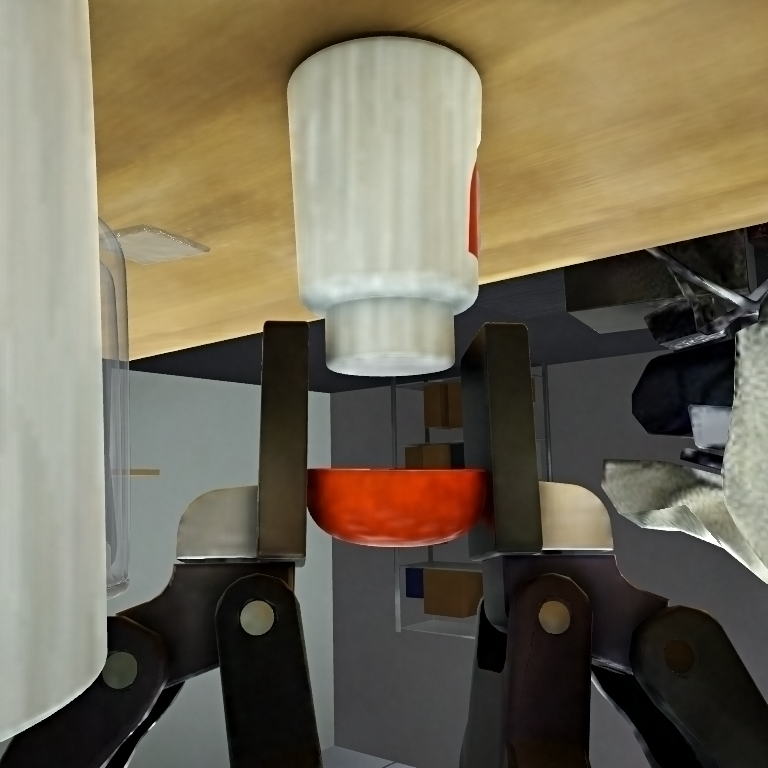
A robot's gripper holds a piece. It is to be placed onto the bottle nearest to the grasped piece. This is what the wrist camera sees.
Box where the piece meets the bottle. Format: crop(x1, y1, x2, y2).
crop(230, 260, 570, 600)
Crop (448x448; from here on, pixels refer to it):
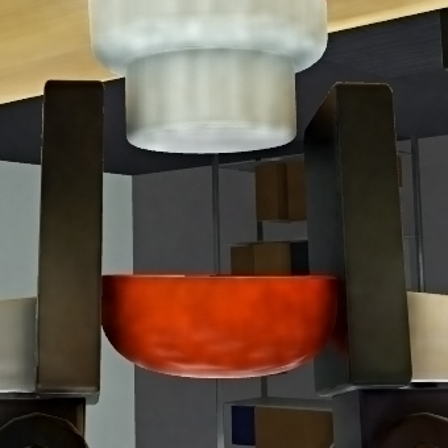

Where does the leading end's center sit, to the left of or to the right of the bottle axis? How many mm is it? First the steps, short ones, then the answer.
Leading end at (218, 275), bottle at (211, 142)
Gap along the axis ≈ 17.2 mm
Pushed straight on, it lands at (214, 138)
Its miss has a component of 3.3 px to the right
Scale that way ≈ 7.82 px/mm
Offset = 3.3 / 7.82 = 0.4 mm
So: Right, 0.4 mm

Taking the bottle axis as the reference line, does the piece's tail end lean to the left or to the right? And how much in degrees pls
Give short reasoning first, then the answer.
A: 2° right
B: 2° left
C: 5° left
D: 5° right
Leading end at (218, 275)
10 mm back along its center line: (217, 357)
If it were straight, that would be at (220, 357)
The difference has a component of 2.2 px to the left
At about 8.13 px/mm, that's 2.2 / 8.13 = 0.3 mm
Its tail end leans asin(0.3 / 10) = 2° that way, so its leading end points to the right
So: B

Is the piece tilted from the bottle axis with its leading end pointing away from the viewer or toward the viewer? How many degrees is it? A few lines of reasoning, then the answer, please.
If it were straight, the piece would be seen about 89° from end-on
It's seen about 90° from end-on
Its tail end leans 90 - 89 = 1° away from the viewer, so its leading end points toward the viewer
So: Toward, 1°

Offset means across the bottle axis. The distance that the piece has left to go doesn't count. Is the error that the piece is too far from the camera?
No
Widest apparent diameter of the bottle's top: 170 px
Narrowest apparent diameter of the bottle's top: 26 px
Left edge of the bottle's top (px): (125, 144)
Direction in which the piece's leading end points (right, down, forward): [0.00, -0.99, 0.10]
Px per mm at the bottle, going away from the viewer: 1.2
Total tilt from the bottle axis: 2°
